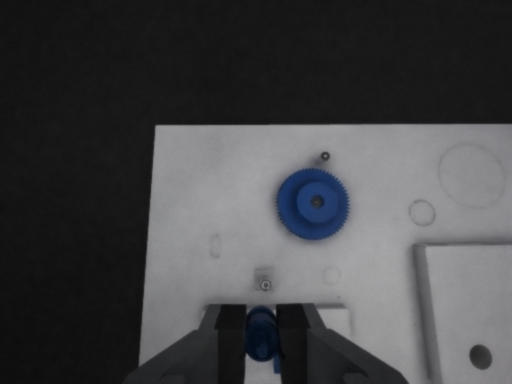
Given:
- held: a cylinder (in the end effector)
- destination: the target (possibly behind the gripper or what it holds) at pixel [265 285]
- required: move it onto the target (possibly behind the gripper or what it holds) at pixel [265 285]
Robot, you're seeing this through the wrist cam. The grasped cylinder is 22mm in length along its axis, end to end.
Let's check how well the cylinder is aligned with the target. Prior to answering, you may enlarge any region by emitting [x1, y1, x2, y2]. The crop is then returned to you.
[210, 224, 370, 384]
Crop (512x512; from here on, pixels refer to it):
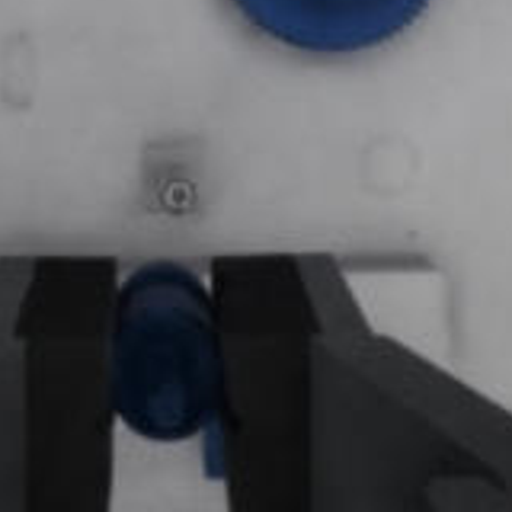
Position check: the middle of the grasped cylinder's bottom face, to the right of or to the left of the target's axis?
Left
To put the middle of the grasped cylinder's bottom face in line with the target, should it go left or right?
Right
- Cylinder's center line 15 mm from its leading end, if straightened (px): (167, 387)
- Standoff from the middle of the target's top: 69.2 mm
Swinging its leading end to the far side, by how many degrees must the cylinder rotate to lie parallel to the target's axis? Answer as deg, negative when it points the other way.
-6
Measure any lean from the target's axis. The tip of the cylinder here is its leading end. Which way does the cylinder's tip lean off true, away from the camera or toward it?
Away
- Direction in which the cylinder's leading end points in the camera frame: [0.01, 0.24, 0.97]
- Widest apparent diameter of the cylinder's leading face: 120 px
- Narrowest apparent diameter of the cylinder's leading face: 107 px
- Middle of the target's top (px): (178, 197)
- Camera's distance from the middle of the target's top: 17.0 cm
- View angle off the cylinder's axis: 19°
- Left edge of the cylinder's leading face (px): (109, 328)
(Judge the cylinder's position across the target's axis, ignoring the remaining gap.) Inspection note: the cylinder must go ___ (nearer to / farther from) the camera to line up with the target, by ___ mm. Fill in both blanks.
Farther from, 5.6 mm
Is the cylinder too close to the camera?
Yes.
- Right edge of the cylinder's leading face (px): (216, 312)
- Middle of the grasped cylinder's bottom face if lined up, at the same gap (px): (209, 359)
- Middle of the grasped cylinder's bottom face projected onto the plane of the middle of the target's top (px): (153, 176)
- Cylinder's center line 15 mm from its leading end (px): (164, 373)
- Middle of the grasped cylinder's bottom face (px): (162, 320)
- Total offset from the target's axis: 7.8 mm
